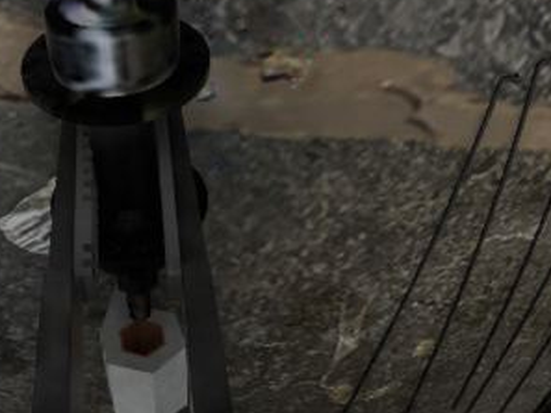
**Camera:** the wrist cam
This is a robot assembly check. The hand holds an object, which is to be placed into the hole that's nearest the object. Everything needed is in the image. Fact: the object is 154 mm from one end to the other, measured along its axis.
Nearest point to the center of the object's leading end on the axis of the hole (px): (140, 325)
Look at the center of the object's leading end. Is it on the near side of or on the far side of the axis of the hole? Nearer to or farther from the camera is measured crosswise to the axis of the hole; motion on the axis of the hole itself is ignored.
Far side
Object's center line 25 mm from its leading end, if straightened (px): (135, 261)
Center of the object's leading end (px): (139, 313)
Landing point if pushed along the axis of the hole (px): (141, 326)
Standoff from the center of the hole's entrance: 6.7 mm
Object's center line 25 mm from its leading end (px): (135, 267)
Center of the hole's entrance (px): (142, 337)
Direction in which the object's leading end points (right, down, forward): [0.08, 0.71, 0.70]
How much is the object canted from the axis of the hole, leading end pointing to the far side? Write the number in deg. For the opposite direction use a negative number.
6
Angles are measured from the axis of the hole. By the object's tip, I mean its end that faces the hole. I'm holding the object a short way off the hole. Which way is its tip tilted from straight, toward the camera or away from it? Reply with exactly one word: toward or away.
away
